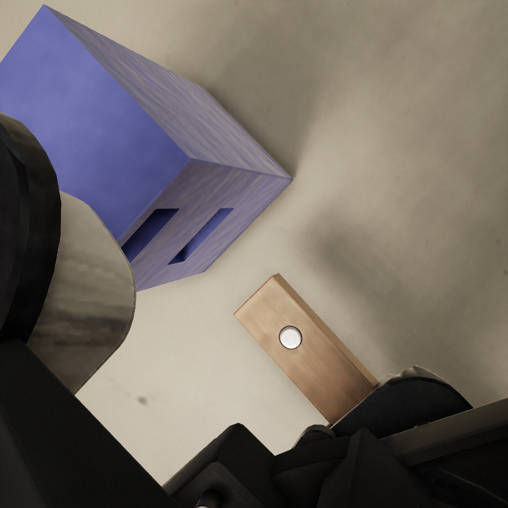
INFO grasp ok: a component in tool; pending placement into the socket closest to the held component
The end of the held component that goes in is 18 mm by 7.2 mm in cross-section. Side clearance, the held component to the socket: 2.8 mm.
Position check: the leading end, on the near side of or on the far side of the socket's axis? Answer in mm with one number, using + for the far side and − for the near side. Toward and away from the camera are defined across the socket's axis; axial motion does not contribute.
+8
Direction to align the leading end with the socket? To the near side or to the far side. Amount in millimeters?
8 mm to the near side
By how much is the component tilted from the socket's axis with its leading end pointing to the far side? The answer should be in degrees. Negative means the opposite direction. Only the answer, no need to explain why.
0
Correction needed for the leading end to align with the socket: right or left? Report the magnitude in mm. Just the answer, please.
0 mm
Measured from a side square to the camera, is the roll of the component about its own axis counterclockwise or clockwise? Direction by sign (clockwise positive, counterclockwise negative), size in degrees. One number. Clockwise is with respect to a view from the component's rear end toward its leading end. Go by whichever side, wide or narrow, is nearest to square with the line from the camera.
-19
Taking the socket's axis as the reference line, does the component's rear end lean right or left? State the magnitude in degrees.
0 deg
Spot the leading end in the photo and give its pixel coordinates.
(255, 293)
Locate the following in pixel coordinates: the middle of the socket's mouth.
(201, 236)
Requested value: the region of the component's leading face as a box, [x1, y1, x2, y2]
[232, 272, 278, 314]
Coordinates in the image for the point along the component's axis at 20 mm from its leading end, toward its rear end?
(300, 342)
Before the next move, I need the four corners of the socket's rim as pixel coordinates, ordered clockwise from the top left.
(220, 208), (234, 208), (184, 261), (166, 265)
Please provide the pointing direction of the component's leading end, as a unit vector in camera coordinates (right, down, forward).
[-0.67, -0.73, 0.15]
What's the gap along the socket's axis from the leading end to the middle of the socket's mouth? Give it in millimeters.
23 mm
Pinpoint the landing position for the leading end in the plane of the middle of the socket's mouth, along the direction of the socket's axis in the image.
(206, 240)
